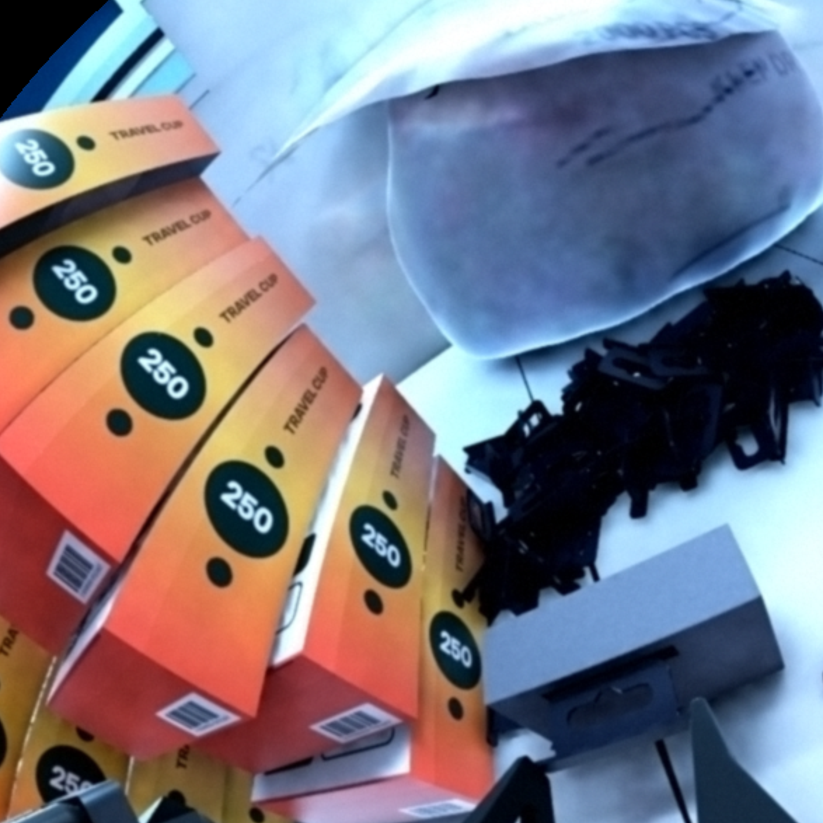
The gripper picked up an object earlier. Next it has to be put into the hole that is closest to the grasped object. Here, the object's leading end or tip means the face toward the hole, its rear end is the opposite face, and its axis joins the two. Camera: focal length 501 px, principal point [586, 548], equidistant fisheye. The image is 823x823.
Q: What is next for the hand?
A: It's lined up and straight, so guide it straight in.
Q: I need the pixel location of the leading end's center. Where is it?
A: [604, 677]
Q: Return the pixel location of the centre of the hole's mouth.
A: [608, 676]
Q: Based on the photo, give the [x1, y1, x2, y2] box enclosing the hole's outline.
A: [540, 644, 679, 702]
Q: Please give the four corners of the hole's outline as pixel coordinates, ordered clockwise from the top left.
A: [540, 695], [672, 644], [679, 654], [551, 702]
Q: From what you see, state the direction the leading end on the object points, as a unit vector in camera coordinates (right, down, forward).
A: [-0.14, -0.71, 0.69]
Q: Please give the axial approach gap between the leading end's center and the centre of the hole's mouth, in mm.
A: 1.0
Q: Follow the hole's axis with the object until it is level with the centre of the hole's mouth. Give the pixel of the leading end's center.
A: [603, 674]
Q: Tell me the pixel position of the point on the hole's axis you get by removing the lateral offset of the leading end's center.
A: [609, 679]
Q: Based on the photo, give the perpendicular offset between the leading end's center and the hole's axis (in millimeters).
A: 2.3
